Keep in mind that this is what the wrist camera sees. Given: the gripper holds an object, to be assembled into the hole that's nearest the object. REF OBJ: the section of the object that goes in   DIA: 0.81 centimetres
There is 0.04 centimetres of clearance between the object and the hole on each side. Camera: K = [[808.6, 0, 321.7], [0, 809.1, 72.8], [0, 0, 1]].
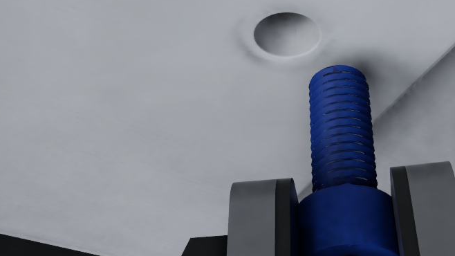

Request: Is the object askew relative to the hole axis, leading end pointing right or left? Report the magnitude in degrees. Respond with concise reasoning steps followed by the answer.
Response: Leading end at (338, 84)
20 mm back along its center line: (346, 211)
If it were straight, that would be at (344, 212)
The difference has a component of 2.1 px right
At about 8.2 px/mm, that's 2.1 / 8.2 = 0.3 mm
Its tail end leans asin(0.3 / 20) = 1° that way, so its leading end points left
Answer: 1° left
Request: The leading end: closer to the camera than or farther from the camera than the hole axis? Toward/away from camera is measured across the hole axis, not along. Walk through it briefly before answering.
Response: Leading end at (338, 84), hole at (287, 36)
Gap along the axis ≈ 5.4 mm
Pushed straight in, it lands at (337, 55)
Its miss has a component of 19.7 px farther from the camera
Scale that way ≈ 4.73 px/mm
Offset = 19.7 / 4.73 = 4.2 mm
Answer: farther
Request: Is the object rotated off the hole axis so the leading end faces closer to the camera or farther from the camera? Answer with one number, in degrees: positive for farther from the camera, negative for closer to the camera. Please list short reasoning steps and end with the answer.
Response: If it were straight, the object would be seen about 51° from end-on
It's seen about 51° from end-on
Its tail end leans 51 - 51 = 0°
Answer: 0
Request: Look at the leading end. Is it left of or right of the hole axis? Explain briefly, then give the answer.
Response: Leading end at (338, 84), hole at (287, 36)
Gap along the axis ≈ 5.4 mm
Pushed straight in, it lands at (337, 55)
Its miss has a component of 49.6 px right
Scale that way ≈ 7.15 px/mm
Offset = 49.6 / 7.15 = 6.9 mm
Answer: right
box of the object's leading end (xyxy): [308, 65, 368, 102]
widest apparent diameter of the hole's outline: 65 px
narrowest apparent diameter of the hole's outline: 44 px
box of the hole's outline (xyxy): [254, 13, 320, 57]
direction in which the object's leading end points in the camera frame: [-0.03, -0.76, 0.65]
